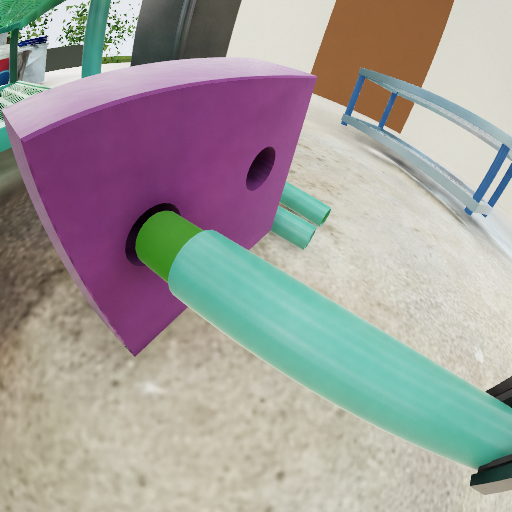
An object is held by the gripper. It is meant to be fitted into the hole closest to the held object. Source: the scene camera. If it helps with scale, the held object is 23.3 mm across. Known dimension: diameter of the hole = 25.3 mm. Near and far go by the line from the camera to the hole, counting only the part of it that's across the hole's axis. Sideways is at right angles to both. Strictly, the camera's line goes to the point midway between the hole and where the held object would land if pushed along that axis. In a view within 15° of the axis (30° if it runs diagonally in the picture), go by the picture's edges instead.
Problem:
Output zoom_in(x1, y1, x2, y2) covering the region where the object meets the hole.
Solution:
zoom_in(30, 150, 340, 460)
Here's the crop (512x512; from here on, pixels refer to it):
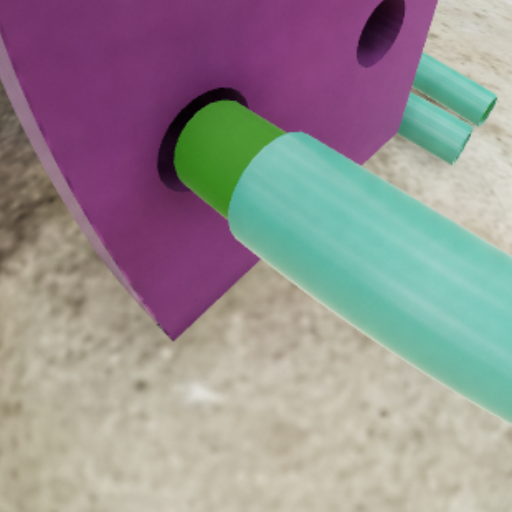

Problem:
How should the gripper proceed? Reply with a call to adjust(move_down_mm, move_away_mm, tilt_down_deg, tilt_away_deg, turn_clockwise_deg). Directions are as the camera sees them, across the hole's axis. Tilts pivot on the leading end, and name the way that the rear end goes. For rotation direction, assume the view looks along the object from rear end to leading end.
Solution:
adjust(0.4, 1.7, 2, 3, 0)
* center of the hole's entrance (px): (205, 141)
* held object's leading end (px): (210, 142)
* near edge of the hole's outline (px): (175, 116)
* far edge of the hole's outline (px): (230, 161)
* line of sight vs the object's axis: 52°
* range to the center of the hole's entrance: 9.1 cm
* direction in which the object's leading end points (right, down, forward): [-0.82, -0.49, 0.30]
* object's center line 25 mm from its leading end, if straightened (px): (300, 212)
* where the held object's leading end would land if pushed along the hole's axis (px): (203, 137)
